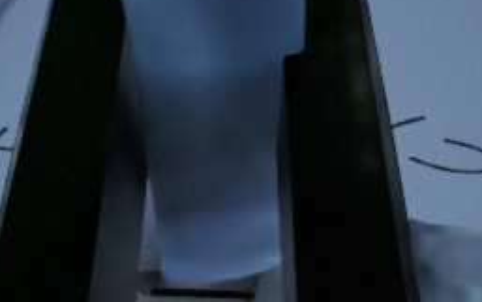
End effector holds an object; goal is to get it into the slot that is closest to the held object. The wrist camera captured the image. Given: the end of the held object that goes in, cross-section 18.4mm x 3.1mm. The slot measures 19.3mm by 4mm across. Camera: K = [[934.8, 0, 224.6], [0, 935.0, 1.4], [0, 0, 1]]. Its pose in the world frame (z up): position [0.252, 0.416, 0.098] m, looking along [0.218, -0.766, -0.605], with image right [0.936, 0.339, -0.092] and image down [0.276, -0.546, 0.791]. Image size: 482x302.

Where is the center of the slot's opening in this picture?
[197, 284]

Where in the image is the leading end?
[226, 272]

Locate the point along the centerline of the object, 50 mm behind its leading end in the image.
[218, 166]

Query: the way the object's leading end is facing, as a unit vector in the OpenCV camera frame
[0.02, 0.47, 0.88]

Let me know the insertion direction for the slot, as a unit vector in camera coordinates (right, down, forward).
[0.01, 0.40, 0.92]

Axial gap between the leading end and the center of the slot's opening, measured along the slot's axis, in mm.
Unclear from nearly end-on: roughly 6 to 22 mm. A side view would settle it.

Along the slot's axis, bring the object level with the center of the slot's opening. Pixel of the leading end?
[227, 278]

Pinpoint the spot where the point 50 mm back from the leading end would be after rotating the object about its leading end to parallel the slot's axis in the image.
[221, 207]

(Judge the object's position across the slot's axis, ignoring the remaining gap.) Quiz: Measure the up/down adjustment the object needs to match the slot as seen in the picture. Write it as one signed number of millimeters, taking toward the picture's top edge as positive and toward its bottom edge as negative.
-0.8 mm

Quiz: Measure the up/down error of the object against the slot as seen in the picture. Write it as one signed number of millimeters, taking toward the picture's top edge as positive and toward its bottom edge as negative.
+0.8 mm

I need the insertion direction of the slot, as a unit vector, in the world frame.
[0.32, -0.92, -0.24]

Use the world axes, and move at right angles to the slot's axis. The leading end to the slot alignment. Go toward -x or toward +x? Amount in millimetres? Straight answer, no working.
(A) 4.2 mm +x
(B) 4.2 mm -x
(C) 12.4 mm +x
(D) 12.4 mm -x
B

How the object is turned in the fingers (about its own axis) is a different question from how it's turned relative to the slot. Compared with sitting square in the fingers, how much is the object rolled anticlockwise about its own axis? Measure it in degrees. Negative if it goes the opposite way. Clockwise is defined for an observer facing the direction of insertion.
+10

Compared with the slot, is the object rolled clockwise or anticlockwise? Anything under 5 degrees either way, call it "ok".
anticlockwise

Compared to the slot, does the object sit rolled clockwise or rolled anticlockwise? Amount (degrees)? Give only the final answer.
anticlockwise, 12 degrees

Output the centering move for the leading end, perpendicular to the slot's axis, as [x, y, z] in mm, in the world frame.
[-4.2, -1.8, 1.2]

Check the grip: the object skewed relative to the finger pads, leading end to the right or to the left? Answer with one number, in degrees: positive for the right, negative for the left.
0

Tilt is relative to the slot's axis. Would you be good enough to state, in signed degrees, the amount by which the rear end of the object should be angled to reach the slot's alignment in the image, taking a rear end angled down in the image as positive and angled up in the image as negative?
+5°

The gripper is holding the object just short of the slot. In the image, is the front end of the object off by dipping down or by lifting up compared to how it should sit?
down

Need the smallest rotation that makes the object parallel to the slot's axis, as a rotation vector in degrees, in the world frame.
[5, 2, -1]
